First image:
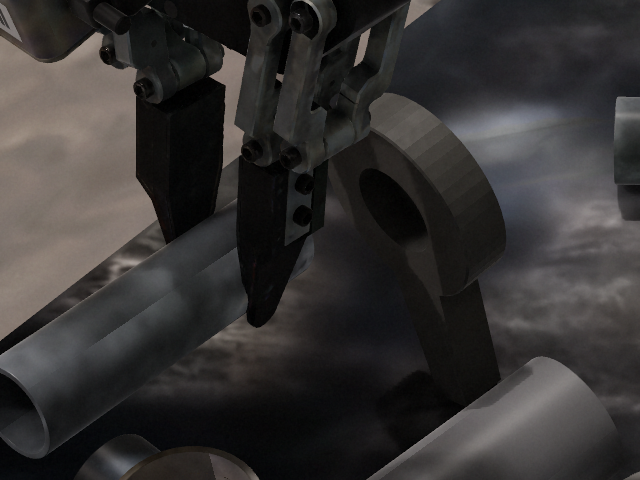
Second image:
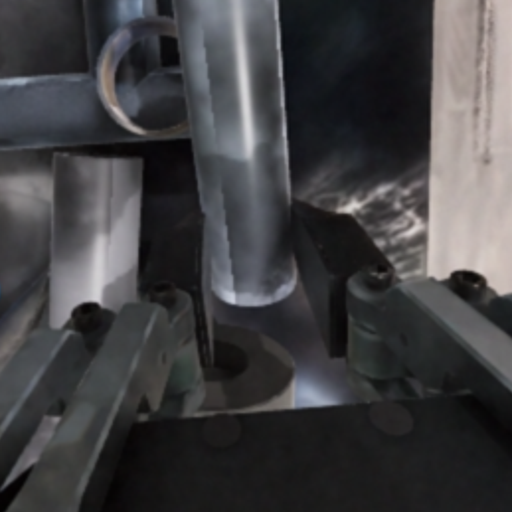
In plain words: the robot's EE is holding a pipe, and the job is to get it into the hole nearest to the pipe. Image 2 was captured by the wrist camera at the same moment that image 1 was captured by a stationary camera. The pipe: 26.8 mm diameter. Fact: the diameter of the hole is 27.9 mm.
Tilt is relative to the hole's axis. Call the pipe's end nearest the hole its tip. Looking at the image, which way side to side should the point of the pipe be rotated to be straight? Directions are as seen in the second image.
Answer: Left
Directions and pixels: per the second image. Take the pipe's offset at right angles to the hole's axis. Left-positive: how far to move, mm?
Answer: 14.5 mm
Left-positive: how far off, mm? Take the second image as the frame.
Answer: -14.5 mm
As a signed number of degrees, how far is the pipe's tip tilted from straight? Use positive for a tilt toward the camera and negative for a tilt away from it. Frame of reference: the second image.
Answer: -12°
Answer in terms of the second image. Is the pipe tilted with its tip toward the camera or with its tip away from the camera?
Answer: It's tilted 12° with its tip away from the camera.
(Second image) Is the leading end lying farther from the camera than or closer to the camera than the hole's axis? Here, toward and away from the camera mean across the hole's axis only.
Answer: closer
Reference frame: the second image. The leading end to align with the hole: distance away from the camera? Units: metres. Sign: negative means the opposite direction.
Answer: 0.0051
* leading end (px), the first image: (278, 229)
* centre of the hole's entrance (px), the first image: (393, 210)
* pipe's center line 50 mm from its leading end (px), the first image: (149, 318)
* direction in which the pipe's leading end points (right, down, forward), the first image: [0.66, -0.46, 0.60]
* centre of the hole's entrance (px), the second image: (209, 358)
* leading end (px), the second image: (253, 282)
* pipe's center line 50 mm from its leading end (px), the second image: (237, 129)
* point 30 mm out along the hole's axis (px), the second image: (209, 274)
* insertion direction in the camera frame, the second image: [-0.01, 0.99, 0.12]
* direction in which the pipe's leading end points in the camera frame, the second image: [0.13, 0.94, 0.32]
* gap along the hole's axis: 0.0294 m
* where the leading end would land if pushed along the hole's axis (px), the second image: (251, 368)
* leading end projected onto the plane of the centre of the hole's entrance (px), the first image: (356, 171)
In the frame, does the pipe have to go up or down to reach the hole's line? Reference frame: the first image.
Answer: It has to go down in the frame.
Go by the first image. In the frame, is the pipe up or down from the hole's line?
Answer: It's up from the line in the frame.
